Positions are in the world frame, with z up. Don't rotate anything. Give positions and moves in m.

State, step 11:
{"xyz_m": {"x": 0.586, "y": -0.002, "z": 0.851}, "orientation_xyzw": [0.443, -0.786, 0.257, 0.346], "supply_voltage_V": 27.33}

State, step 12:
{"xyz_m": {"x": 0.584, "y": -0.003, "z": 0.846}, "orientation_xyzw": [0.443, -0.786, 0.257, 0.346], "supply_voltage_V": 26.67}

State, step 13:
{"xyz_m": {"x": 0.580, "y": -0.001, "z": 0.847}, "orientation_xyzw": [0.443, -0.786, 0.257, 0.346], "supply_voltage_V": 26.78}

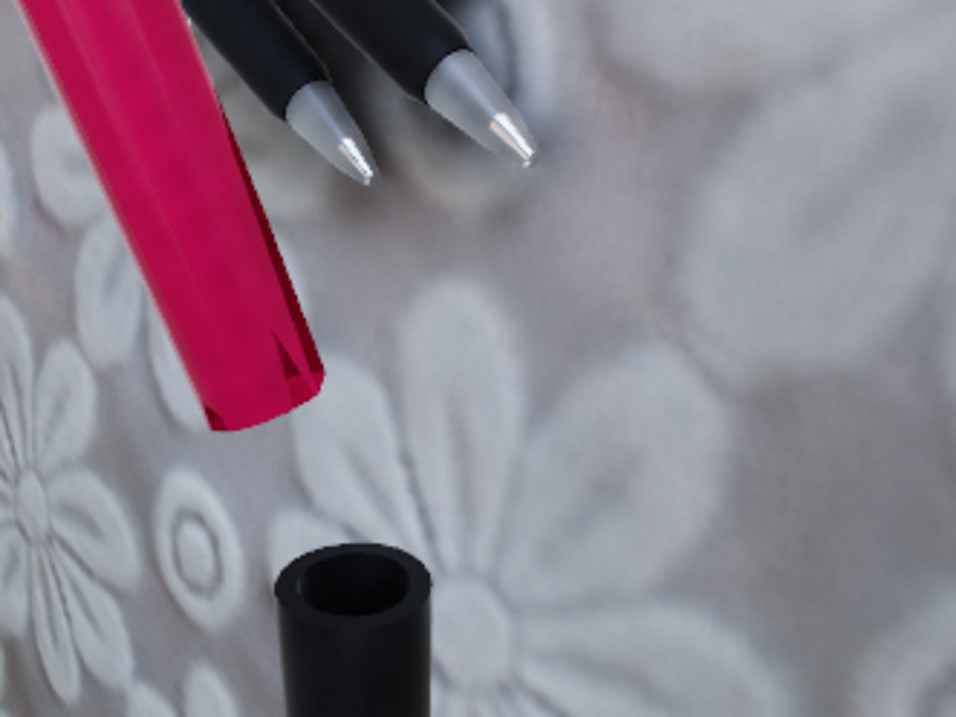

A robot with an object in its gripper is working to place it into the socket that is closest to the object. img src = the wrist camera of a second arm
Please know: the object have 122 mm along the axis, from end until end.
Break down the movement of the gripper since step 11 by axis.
{"x": -0.006, "y": 0.001, "z": -0.004}
